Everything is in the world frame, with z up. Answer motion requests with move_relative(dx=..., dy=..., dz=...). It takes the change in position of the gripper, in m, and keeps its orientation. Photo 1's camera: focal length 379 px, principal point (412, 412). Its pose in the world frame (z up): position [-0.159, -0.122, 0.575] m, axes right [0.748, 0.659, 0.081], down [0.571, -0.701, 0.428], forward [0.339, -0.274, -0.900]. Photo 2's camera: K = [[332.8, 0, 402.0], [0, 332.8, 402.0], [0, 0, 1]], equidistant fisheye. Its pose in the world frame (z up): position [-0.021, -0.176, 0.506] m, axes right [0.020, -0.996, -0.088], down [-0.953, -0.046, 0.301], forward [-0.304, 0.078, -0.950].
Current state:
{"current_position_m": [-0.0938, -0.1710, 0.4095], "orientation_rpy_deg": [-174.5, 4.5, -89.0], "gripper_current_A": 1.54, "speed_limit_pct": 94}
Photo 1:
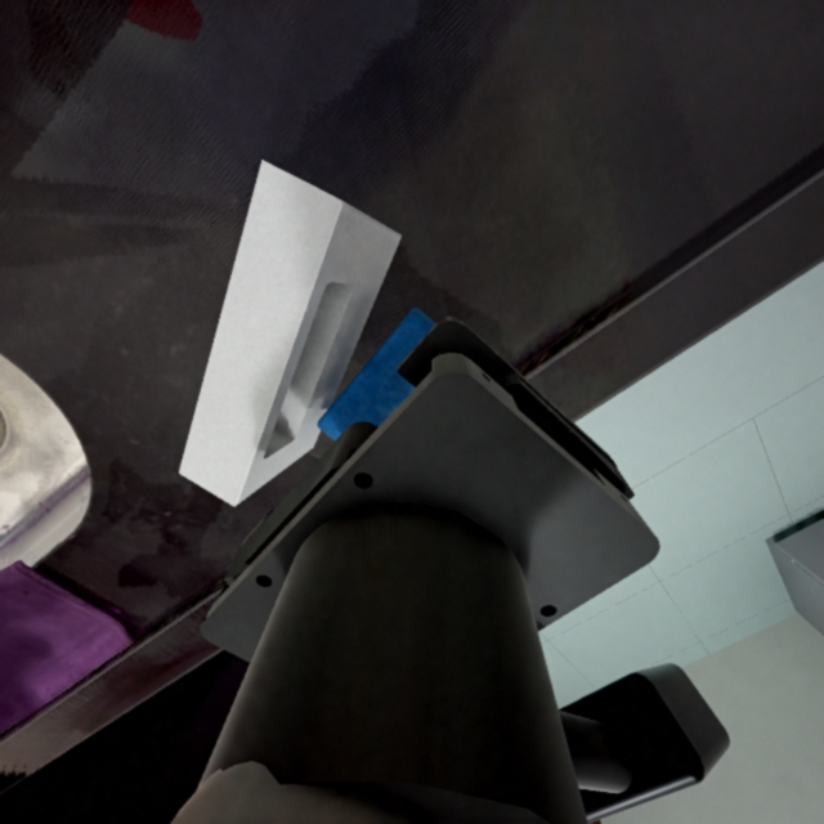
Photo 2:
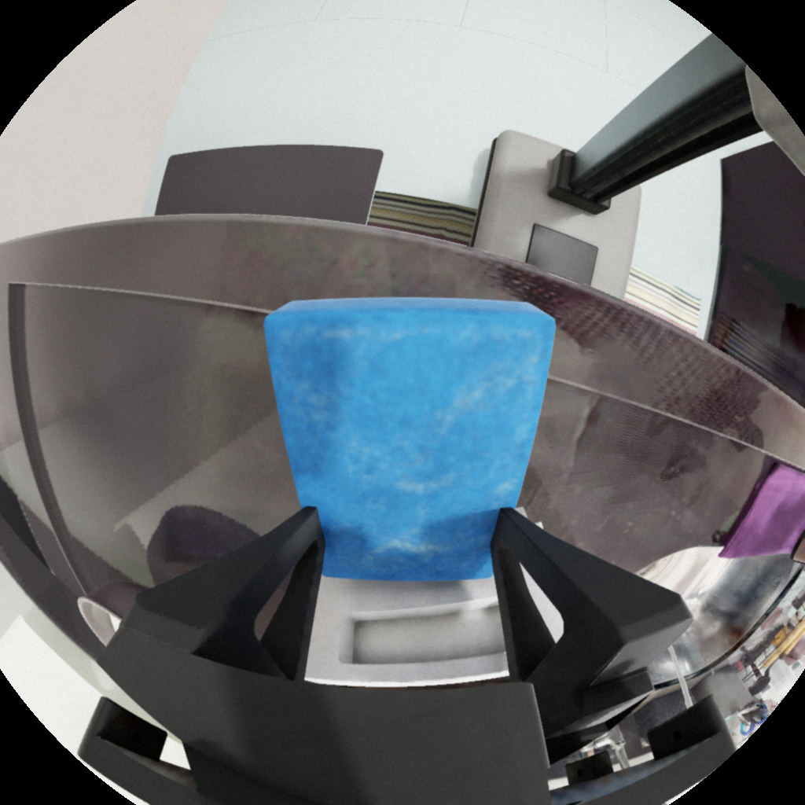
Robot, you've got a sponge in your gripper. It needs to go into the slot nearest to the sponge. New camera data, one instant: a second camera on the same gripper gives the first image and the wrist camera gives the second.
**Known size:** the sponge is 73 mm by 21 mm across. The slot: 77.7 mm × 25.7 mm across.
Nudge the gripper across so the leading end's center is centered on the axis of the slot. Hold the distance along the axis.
move_relative(dx=-0.0092, dy=-0.0069, dz=0.0285)
